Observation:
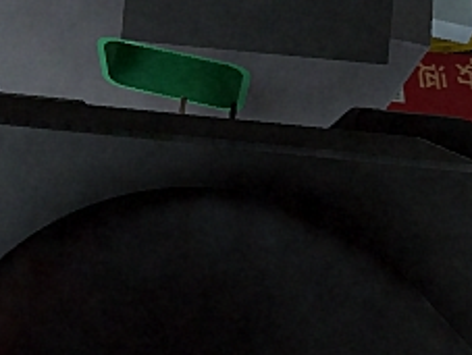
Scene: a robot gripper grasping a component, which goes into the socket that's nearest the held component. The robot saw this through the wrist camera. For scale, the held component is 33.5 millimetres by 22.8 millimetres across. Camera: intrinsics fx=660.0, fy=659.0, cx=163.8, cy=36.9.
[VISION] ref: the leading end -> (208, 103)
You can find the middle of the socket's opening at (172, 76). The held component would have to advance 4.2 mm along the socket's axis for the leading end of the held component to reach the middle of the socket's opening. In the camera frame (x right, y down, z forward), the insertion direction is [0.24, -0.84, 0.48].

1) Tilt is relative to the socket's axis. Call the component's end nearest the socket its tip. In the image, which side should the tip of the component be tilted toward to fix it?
Right

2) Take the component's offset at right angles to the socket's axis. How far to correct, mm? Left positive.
11 mm

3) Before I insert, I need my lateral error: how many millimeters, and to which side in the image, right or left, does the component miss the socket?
11 mm, right

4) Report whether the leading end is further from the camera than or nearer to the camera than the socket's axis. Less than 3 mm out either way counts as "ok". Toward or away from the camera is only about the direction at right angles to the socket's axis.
ok

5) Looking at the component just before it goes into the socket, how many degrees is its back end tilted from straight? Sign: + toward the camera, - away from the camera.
-6°

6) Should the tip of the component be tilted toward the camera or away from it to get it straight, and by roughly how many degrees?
Away from the camera, 6°

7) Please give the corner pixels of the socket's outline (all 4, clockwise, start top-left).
(102, 37), (245, 69), (235, 111), (109, 82)

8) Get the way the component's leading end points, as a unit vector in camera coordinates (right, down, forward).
[0.13, -0.91, 0.40]

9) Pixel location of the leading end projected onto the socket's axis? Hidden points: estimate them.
(168, 90)

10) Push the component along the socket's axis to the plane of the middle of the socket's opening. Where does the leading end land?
(212, 89)
